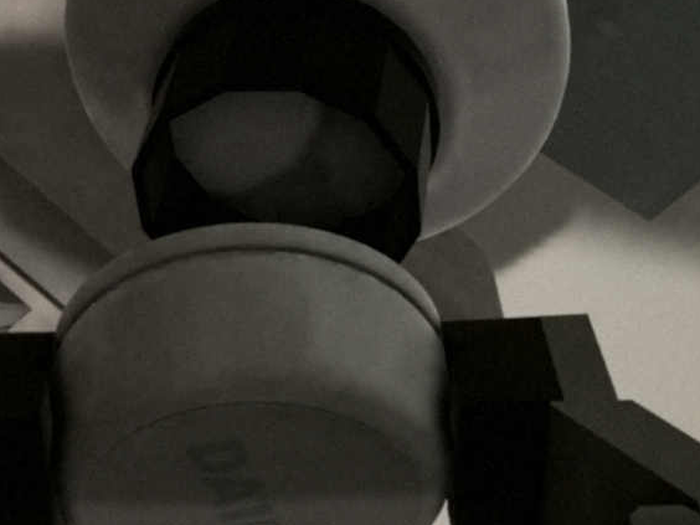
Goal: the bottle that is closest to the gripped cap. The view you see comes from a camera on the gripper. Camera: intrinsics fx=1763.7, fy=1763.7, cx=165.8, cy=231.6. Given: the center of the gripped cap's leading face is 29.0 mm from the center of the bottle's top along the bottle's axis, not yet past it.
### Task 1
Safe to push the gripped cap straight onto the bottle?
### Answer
Not yet. Tilt the gripped cap's tail end 12° left and 6° towards the camera, pivoting on its leading end. Move the gripped cap 0.8 mm left and 2.9 mm away from the camera. Then guide it straight on.
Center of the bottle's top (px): (275, 201)
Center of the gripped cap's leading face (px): (247, 352)
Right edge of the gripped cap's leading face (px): (438, 367)
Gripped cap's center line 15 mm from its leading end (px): (251, 472)
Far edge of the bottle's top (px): (250, 308)
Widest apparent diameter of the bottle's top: 289 px
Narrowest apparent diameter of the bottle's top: 225 px
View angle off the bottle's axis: 39°
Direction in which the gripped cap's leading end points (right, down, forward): [0.00, -0.73, 0.68]
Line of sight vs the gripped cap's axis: 51°
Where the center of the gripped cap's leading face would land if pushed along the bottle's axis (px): (286, 183)
